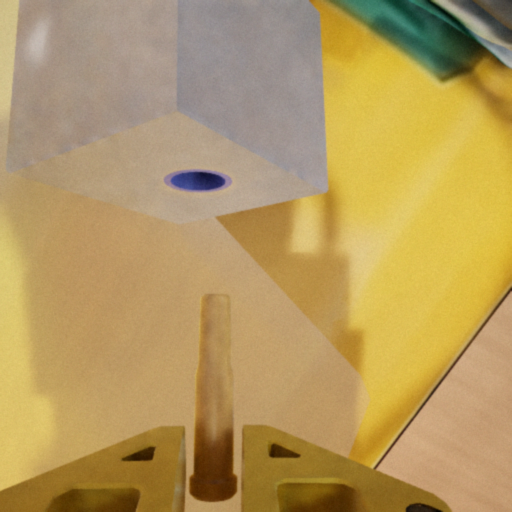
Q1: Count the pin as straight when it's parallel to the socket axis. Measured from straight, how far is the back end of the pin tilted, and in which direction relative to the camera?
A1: 4.8°, away from the camera
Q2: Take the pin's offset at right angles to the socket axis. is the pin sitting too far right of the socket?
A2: yes
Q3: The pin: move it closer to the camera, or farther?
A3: Closer
